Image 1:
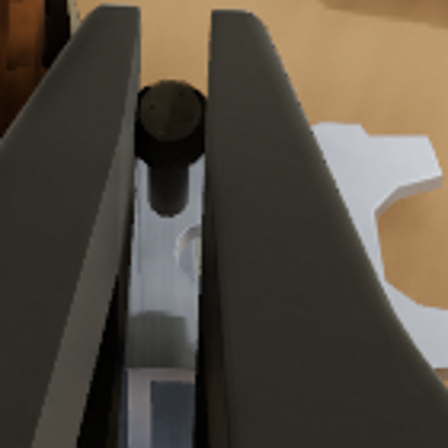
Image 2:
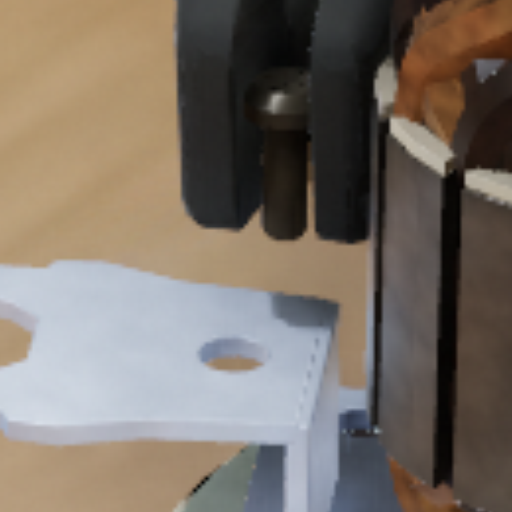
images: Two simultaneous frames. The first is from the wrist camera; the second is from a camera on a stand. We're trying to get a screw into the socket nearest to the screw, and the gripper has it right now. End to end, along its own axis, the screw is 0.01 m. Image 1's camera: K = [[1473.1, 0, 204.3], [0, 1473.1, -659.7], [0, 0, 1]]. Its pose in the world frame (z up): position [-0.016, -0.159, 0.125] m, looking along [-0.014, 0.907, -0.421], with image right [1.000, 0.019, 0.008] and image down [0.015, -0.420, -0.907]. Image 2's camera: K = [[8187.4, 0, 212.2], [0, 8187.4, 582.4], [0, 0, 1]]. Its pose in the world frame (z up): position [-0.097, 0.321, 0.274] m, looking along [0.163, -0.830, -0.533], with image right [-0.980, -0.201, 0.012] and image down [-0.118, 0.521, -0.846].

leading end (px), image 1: (168, 200)
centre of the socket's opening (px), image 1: (207, 252)
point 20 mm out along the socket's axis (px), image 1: (209, 51)
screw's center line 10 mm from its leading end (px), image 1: (170, 110)
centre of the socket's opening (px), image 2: (234, 353)
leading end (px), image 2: (284, 233)
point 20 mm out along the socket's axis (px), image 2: (238, 59)
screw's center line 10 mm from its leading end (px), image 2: (287, 79)
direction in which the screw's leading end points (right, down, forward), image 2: [-0.01, 0.89, 0.46]
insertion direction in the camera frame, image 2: [-0.01, 0.85, 0.53]
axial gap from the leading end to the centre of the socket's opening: 8 mm
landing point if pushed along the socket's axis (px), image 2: (282, 345)
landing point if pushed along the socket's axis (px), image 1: (168, 274)
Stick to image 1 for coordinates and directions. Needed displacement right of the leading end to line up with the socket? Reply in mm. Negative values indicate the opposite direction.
+3
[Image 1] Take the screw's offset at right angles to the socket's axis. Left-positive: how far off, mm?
3 mm
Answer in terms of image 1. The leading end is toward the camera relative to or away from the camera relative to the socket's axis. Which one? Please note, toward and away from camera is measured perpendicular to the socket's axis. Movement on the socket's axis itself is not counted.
toward
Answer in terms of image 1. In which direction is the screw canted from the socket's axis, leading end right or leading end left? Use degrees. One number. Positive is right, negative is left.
-1
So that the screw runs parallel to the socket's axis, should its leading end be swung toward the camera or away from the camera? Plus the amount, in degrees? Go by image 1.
toward, 5 deg
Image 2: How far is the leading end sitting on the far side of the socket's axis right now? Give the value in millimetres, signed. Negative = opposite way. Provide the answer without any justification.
+1
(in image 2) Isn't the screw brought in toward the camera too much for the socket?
No
